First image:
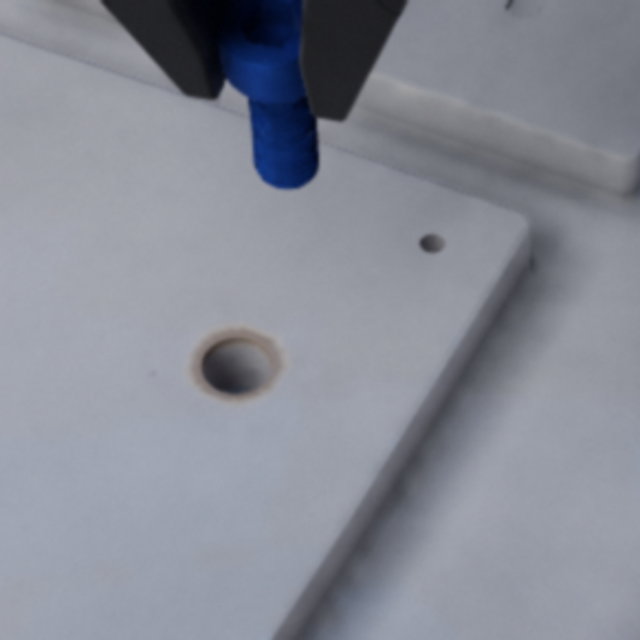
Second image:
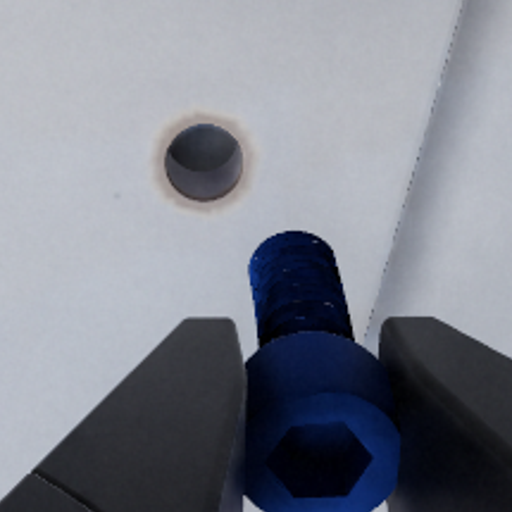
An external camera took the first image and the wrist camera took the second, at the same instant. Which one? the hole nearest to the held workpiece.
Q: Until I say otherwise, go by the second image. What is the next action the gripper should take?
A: Tilt the held workpiece's back end 2° right and 6° towards the camera, pivoting on its leading end. Shift the held workpiece 7 mm left and 2 mm away from the camera. Then push it straight in.
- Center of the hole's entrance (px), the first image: (236, 364)
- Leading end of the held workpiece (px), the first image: (286, 163)
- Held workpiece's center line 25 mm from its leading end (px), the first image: (272, 36)
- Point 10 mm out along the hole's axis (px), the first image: (233, 314)
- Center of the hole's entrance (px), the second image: (203, 163)
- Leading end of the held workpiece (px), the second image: (292, 265)
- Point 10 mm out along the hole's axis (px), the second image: (206, 193)
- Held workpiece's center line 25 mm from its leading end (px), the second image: (316, 434)
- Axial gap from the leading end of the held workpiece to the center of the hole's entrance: 37 mm
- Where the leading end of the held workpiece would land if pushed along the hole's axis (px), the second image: (263, 138)
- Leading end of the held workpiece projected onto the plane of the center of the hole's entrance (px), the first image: (293, 356)
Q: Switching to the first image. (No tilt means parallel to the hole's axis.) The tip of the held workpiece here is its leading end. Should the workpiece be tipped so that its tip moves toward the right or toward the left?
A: Its tip should move toward the left.
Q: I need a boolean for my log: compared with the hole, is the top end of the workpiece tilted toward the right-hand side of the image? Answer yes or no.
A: no
